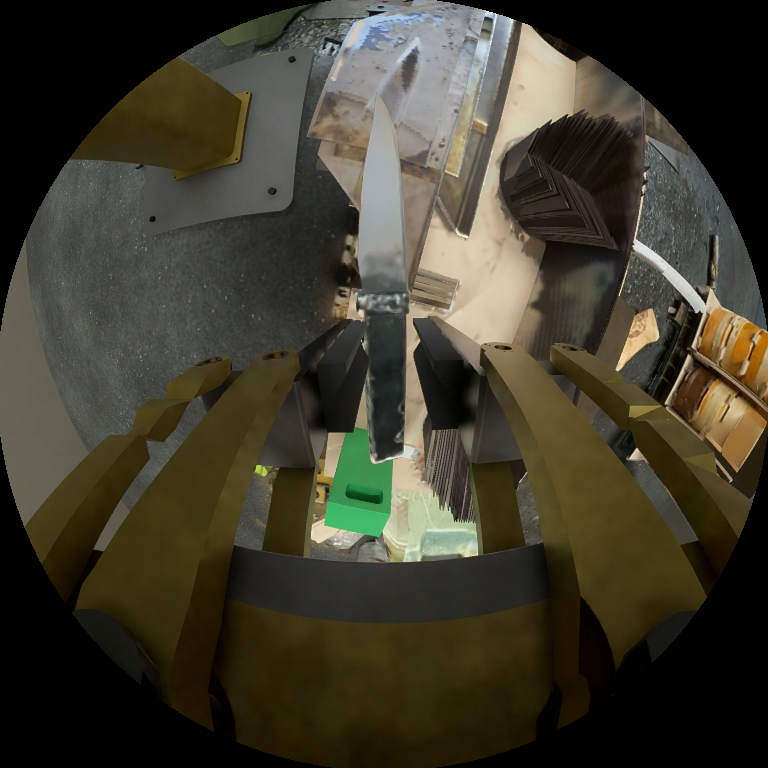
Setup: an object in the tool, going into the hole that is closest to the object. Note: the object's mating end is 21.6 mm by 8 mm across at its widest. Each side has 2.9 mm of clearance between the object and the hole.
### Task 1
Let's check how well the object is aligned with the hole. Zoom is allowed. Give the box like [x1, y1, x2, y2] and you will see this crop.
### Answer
[330, 360, 510, 540]
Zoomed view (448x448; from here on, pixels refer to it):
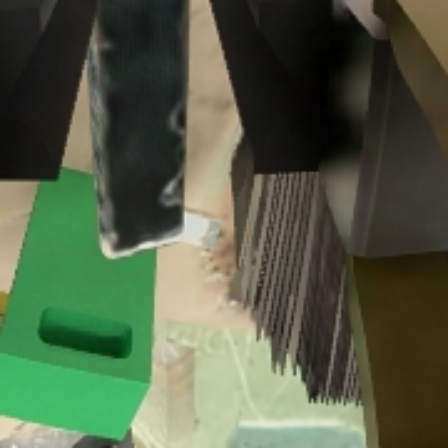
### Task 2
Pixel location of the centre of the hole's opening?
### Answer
(86, 332)
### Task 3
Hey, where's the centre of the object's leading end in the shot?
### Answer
(142, 244)
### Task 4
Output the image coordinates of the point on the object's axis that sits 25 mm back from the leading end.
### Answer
(140, 167)
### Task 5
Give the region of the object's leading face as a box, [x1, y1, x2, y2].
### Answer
[101, 228, 182, 261]
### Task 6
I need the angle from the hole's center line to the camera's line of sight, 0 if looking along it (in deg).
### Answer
38
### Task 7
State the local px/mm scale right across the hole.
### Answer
3.5
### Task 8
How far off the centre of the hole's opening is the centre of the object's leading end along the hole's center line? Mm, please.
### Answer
36.4 mm
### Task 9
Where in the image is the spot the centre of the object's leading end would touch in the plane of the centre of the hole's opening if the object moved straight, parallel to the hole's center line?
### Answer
(111, 327)
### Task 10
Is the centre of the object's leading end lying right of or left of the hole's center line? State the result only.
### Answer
right
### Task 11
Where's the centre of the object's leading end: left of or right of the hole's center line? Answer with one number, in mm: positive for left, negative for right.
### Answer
-6.3
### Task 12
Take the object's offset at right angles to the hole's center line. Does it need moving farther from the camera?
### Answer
No.
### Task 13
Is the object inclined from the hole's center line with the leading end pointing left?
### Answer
no
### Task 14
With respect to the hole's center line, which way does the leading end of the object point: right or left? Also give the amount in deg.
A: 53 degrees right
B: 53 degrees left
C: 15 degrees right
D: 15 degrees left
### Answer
C
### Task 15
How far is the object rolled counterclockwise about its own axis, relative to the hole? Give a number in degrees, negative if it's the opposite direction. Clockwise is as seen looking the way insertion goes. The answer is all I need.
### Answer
21
